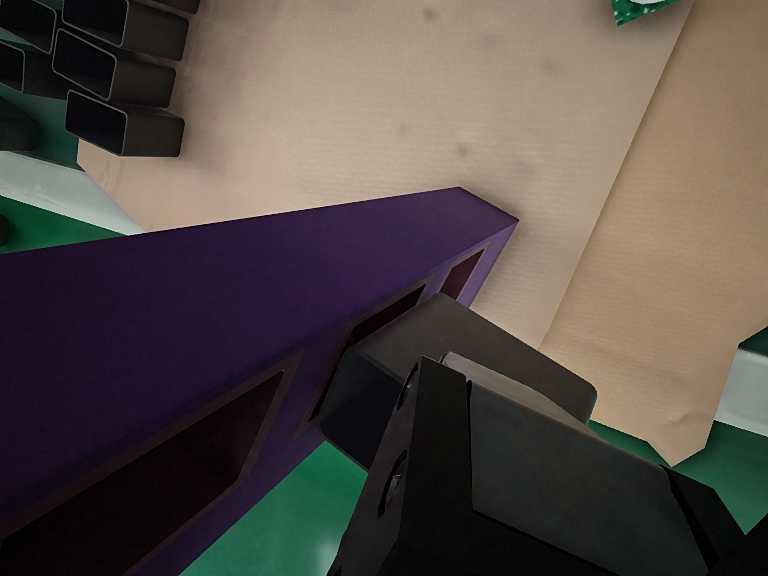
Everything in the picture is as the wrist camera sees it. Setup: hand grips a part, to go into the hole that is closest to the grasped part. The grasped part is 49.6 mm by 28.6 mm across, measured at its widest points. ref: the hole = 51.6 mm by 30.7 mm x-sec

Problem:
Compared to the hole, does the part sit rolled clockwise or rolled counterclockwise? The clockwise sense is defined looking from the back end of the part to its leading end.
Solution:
counterclockwise
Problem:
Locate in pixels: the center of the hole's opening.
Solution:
(373, 345)
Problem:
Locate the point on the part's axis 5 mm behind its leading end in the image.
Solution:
(394, 361)
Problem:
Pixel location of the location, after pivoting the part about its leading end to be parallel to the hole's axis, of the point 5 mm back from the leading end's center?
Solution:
(394, 361)
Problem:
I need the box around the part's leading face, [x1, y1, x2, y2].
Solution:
[312, 289, 434, 427]
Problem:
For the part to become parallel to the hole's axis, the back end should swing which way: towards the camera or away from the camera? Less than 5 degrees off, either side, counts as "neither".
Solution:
neither
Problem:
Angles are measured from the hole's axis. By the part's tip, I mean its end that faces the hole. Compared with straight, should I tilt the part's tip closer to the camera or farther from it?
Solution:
Closer to the camera.
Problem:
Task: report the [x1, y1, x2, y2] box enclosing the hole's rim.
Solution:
[307, 283, 426, 423]
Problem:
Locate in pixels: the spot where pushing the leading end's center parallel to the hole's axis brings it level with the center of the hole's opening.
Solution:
(369, 344)
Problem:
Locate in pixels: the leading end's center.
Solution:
(379, 351)
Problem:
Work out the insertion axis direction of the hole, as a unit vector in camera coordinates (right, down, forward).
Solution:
[-0.82, -0.52, 0.25]
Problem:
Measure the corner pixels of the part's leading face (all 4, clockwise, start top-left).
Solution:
(346, 344), (434, 289), (402, 356), (312, 427)
